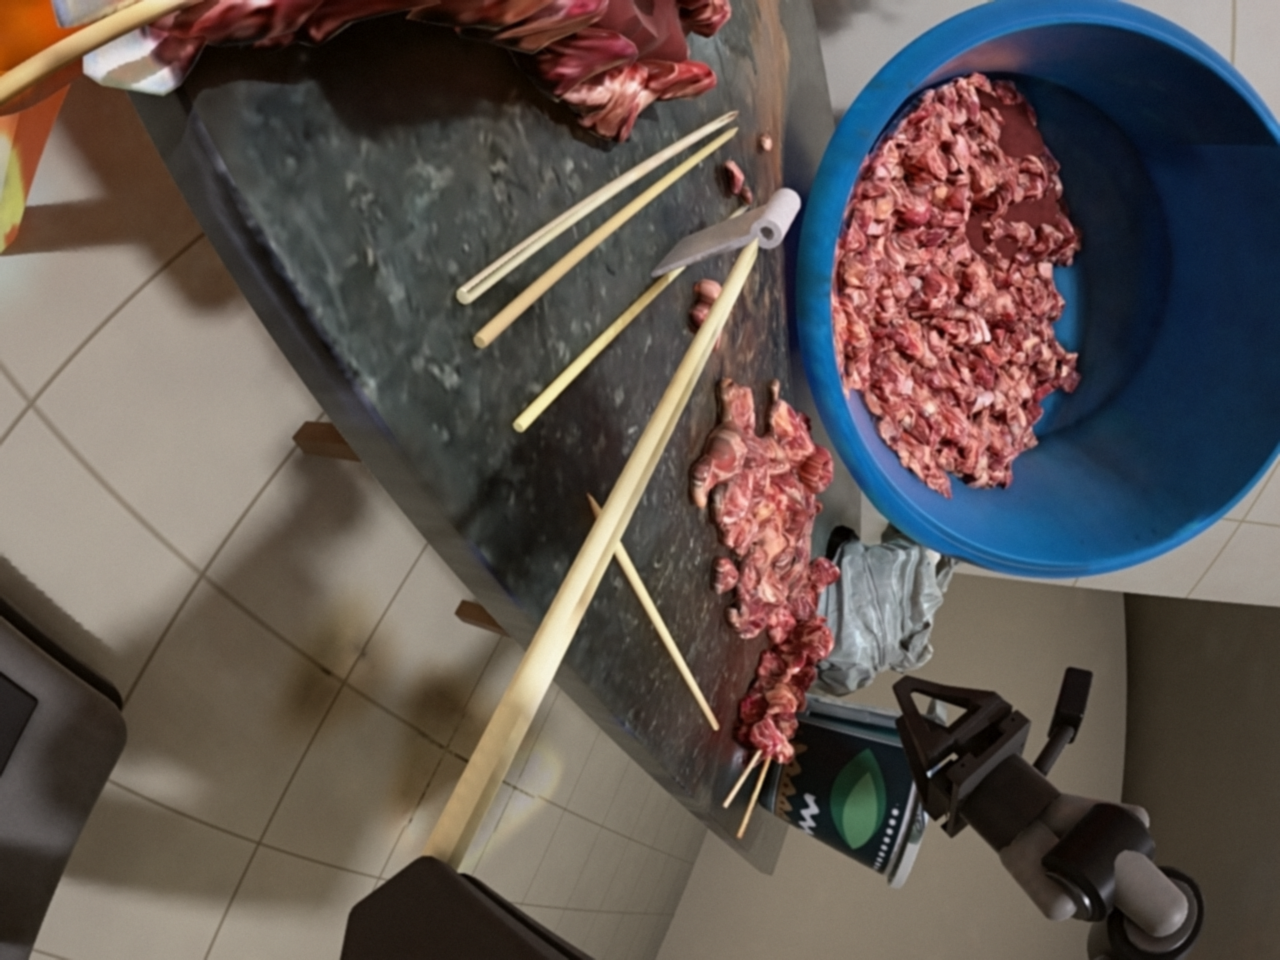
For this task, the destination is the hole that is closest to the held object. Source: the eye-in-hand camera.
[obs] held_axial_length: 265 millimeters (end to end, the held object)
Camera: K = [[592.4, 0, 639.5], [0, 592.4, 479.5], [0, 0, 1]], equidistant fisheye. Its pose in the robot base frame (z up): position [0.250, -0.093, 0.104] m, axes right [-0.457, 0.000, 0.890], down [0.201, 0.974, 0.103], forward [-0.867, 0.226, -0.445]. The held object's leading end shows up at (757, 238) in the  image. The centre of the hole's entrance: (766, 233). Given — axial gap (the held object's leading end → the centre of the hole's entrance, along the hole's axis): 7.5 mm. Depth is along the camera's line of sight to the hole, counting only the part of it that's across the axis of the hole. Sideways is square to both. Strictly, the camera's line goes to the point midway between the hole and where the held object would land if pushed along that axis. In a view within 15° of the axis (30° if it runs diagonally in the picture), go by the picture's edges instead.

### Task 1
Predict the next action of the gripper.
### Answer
Tilt the held object's back end 2 degrees left and 4 degrees away from the camera, pivoting on its leading end. Shift the held object 1.7 mm right. Then push it straight in.
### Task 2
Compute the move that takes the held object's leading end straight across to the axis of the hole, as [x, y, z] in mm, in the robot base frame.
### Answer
[-0.7, 1.1, 1.2]
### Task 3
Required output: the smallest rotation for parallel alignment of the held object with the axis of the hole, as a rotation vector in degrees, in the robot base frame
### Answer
[-2, 4, 2]
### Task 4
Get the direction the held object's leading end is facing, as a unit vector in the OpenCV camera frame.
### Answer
[0.33, -0.66, 0.67]
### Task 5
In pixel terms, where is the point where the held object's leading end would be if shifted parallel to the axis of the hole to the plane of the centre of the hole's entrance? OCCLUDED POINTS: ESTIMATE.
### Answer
(762, 230)
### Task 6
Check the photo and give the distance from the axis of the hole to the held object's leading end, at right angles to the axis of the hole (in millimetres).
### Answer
1.8 mm
